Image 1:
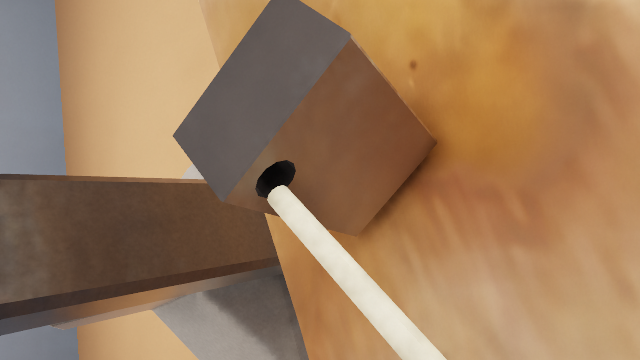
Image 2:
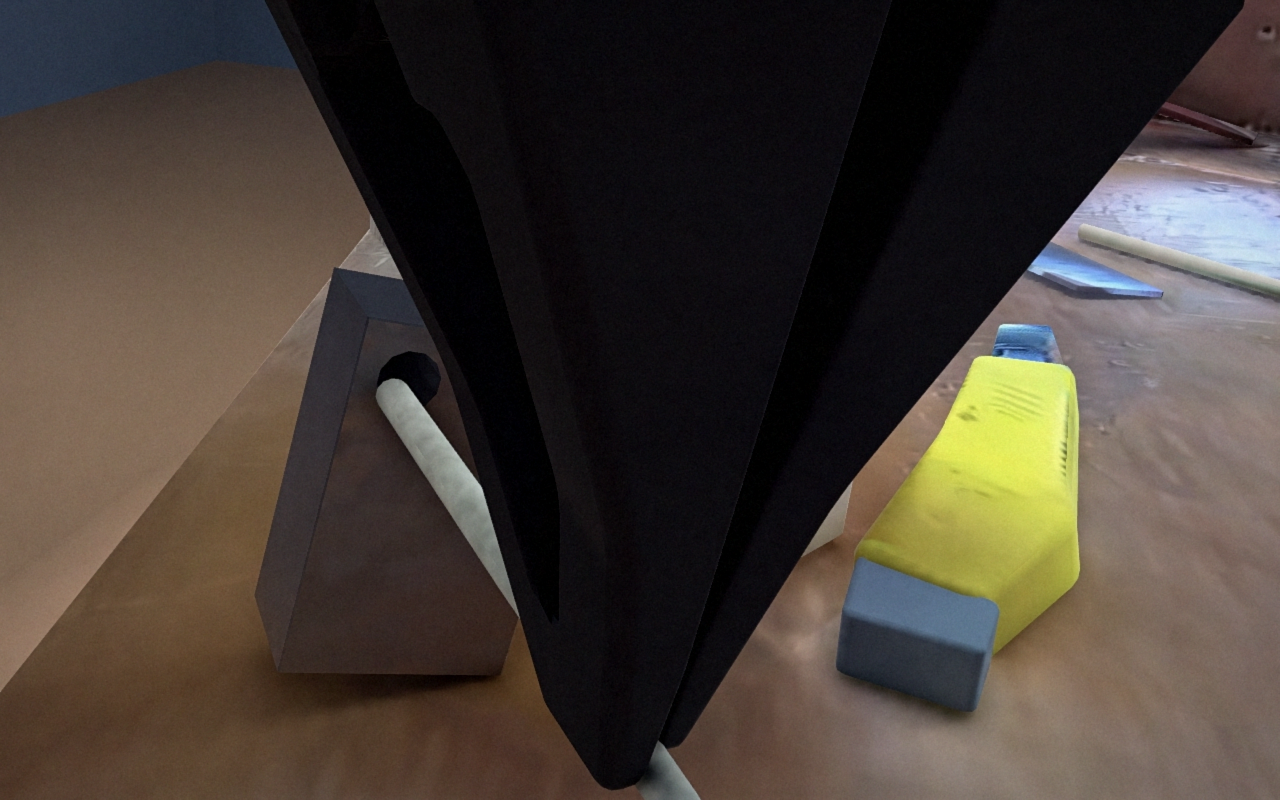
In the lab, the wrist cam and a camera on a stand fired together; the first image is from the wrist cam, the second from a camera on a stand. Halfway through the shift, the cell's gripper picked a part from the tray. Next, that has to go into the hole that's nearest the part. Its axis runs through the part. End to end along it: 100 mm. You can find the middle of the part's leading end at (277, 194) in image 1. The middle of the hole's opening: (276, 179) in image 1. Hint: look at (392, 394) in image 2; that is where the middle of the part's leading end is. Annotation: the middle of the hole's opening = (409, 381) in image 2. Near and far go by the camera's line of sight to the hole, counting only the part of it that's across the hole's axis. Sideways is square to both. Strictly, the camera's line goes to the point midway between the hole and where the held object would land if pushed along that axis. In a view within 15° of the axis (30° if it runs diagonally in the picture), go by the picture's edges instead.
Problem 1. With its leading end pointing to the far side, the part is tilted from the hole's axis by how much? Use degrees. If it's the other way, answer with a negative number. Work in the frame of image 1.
1

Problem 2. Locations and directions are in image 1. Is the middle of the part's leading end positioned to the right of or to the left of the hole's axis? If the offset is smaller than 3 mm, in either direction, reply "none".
none

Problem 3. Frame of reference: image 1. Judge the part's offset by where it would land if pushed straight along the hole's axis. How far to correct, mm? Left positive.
-2 mm

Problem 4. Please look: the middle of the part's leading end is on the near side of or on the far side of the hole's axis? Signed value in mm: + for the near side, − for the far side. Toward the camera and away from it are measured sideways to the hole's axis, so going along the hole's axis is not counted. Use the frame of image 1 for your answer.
-2

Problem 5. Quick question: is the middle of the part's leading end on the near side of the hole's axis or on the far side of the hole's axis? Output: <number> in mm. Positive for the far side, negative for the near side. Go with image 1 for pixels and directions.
2

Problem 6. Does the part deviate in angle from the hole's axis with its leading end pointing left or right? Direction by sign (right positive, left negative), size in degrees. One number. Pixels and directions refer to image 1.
-1

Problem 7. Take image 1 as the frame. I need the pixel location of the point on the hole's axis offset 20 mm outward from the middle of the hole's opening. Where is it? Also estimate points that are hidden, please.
(340, 251)

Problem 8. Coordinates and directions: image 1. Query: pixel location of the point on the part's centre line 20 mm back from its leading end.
(341, 266)

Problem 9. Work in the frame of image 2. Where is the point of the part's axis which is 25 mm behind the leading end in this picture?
(446, 472)

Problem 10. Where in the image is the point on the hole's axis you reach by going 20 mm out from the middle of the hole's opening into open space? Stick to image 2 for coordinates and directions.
(450, 442)

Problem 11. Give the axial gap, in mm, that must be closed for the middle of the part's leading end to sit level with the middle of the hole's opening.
1 mm

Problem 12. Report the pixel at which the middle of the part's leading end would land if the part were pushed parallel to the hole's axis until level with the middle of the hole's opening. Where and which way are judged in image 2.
(390, 390)

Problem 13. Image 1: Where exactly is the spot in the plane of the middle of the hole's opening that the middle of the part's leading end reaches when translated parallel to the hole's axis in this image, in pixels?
(273, 190)

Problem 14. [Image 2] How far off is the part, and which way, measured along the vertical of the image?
1 mm toward the bottom

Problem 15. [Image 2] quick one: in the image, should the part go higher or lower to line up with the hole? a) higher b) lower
a

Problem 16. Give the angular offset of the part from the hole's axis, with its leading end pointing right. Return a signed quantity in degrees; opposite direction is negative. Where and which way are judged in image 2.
-1
